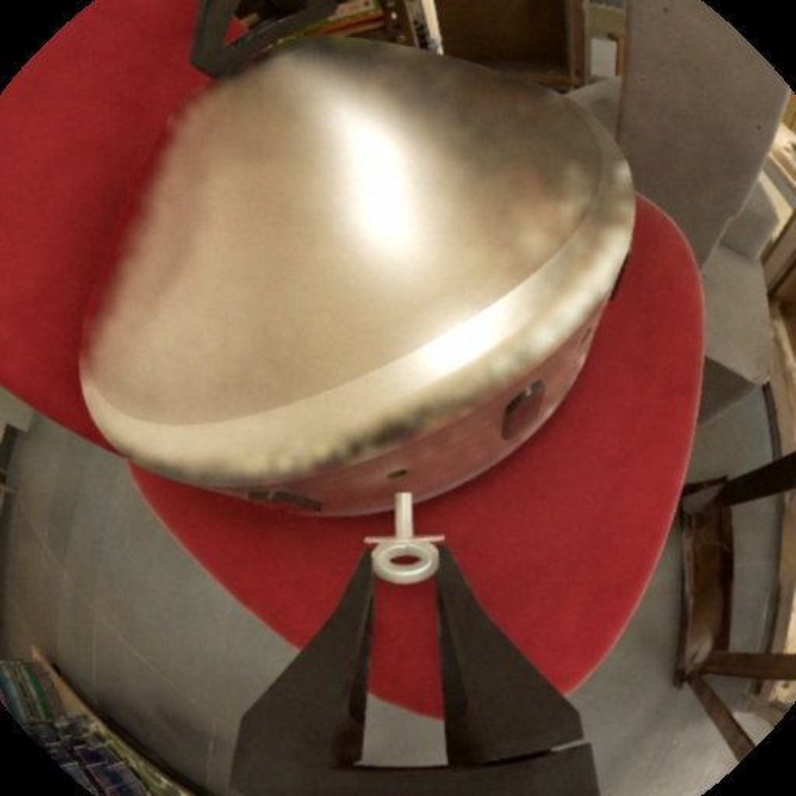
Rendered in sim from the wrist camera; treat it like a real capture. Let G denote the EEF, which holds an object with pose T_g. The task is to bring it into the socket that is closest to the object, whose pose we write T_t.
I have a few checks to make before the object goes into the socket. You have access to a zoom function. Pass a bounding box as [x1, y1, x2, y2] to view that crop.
[350, 440, 510, 600]
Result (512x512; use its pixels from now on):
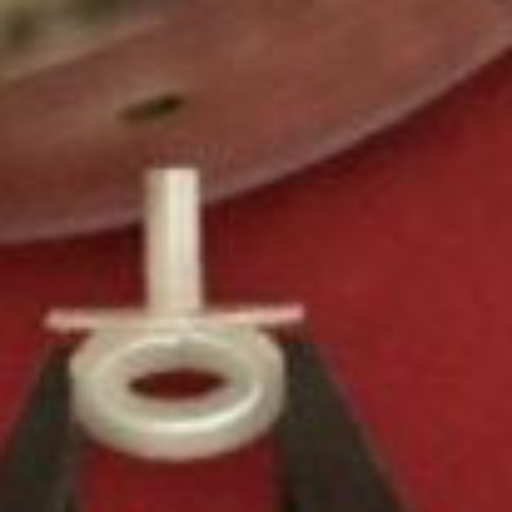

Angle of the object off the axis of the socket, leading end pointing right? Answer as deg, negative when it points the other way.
16

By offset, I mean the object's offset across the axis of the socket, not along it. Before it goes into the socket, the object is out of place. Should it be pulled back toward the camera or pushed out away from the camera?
Pulled back
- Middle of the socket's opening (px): (153, 111)
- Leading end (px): (170, 171)
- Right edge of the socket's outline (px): (183, 102)
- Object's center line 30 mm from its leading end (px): (179, 444)
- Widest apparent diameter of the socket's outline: 61 px
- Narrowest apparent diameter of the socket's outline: 14 px
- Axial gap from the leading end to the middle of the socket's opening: 5.1 mm
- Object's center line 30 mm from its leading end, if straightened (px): (257, 433)
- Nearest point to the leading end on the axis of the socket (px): (168, 157)
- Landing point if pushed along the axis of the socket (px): (156, 128)
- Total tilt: 17°
